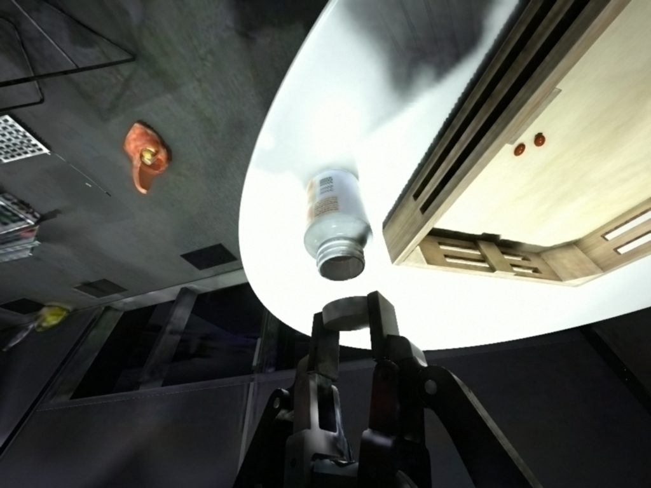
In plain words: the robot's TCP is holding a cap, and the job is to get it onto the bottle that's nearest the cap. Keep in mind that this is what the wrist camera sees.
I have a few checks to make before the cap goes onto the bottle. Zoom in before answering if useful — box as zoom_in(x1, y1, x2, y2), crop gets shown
zoom_in(310, 230, 430, 350)
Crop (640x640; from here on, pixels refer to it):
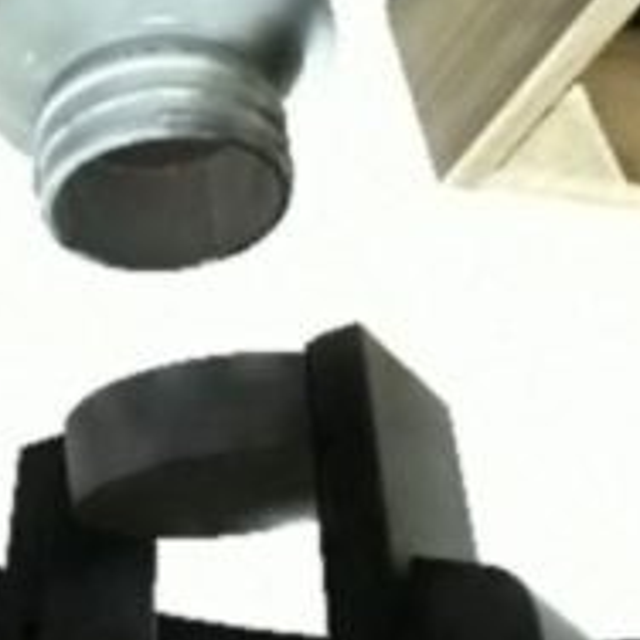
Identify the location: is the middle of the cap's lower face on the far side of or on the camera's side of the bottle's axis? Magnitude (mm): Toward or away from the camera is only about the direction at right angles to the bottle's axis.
6.6 mm to the far side
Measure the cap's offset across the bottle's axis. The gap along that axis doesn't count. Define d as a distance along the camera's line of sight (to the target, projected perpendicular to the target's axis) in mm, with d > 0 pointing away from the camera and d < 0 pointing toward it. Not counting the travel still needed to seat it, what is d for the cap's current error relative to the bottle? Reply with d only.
6.6
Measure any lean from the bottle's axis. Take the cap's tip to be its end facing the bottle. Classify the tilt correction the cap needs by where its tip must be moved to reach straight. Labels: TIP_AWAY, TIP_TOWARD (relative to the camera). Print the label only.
TIP_AWAY
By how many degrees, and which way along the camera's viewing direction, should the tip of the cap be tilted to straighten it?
6° away from the camera
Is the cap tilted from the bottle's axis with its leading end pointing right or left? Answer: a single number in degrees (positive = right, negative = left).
-2
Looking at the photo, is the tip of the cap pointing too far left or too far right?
It's pointing too far left.
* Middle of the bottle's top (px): x=166, y=207
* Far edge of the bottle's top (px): x=174, y=273
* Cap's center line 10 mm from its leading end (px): x=236, y=492
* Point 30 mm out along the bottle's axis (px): x=187, y=416
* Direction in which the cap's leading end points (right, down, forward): [-0.09, -0.81, 0.57]
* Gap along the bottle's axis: 26.8 mm
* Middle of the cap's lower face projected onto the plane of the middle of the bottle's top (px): x=200, y=230
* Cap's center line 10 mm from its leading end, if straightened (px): x=233, y=490
